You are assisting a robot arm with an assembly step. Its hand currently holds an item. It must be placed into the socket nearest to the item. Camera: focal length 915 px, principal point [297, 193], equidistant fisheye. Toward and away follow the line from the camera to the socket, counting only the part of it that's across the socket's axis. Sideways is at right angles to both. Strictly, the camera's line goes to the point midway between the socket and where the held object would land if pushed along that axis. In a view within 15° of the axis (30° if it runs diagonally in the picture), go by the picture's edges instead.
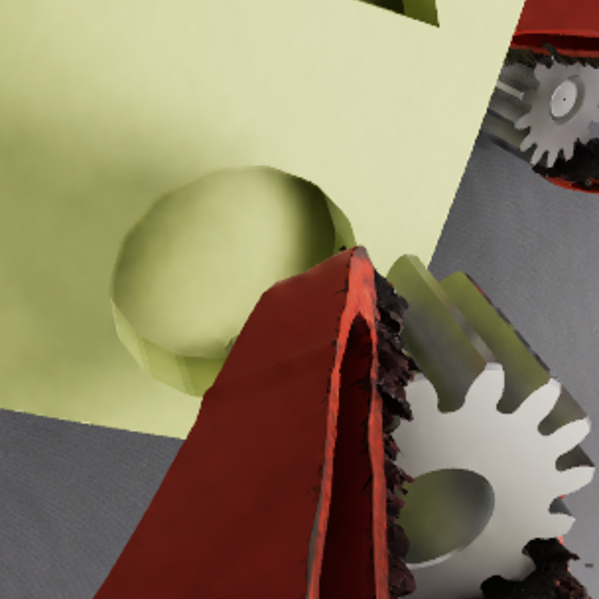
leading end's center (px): [363, 393]
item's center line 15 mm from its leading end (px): [401, 464]
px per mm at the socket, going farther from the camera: 5.3
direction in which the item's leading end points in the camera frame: [-0.25, -0.40, 0.88]
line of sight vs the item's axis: 41 degrees
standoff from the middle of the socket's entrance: 38 mm
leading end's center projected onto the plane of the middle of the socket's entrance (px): [289, 279]
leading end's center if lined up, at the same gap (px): [300, 407]
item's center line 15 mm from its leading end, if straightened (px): [404, 455]
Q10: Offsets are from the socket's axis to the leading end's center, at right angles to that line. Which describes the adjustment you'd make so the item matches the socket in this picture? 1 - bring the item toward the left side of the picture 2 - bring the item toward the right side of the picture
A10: 1
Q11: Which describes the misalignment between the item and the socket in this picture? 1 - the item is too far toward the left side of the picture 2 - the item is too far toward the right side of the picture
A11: 2
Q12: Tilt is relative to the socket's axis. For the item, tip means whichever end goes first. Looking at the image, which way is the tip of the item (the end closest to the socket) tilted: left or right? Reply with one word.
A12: right
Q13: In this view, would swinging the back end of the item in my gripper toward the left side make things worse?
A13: Yes
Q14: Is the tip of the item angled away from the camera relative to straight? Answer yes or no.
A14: no
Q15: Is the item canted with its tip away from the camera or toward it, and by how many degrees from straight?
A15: Tip toward the camera, 4°
